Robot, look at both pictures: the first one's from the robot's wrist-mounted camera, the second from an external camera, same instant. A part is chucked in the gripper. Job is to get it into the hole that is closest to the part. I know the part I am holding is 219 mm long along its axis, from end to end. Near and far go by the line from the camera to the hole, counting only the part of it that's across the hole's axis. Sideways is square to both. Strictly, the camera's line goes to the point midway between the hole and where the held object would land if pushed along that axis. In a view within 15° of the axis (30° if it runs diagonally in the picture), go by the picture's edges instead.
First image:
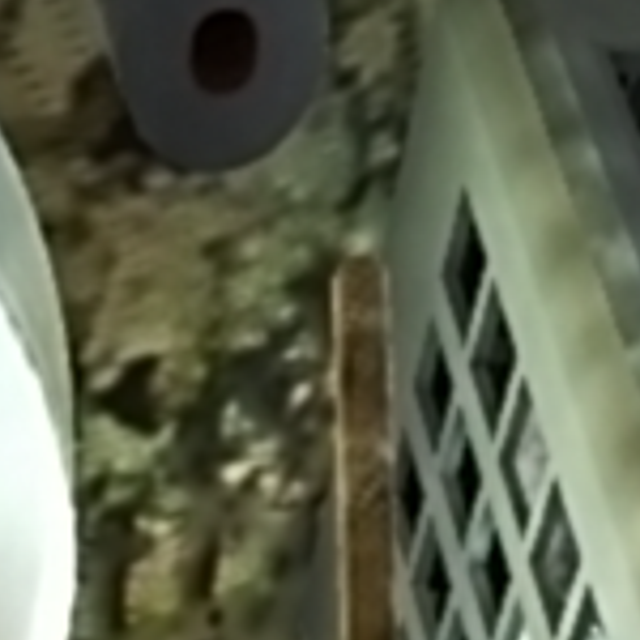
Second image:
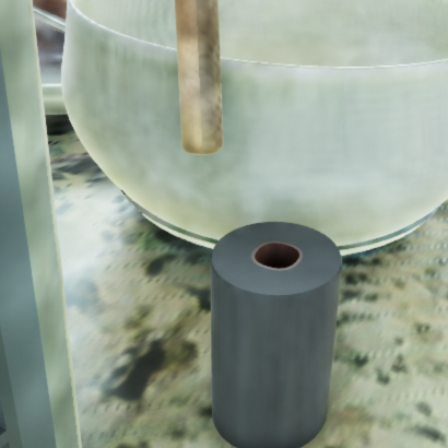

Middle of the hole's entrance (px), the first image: (224, 51)
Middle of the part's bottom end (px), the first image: (360, 275)
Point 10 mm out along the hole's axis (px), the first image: (245, 121)
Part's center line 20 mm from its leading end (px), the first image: (365, 452)
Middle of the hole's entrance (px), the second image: (277, 255)
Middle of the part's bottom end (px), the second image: (203, 151)
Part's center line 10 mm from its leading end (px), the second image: (199, 78)
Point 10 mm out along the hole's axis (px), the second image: (279, 201)
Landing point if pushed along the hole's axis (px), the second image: (204, 275)
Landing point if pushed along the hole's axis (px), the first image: (314, 131)

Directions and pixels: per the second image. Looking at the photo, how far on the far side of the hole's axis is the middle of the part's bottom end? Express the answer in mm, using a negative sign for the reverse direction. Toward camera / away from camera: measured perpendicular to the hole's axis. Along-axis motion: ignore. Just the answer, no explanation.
-5

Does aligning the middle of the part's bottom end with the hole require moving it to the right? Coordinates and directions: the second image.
Yes

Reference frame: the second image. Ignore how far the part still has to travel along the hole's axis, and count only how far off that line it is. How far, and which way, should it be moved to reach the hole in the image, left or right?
11 mm right

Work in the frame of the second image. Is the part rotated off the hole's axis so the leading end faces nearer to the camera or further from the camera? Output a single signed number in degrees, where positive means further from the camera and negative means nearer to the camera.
-13.4

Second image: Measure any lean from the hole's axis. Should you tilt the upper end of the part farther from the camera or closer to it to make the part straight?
closer

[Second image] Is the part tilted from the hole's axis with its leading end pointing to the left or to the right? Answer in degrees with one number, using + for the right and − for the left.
2.4

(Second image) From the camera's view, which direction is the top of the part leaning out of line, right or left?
Left

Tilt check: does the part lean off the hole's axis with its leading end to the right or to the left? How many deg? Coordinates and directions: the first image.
13.2 degrees right

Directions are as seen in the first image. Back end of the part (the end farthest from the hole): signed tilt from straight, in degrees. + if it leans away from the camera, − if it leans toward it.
3.2°

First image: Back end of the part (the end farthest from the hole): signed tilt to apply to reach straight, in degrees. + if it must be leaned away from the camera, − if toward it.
-3.2°
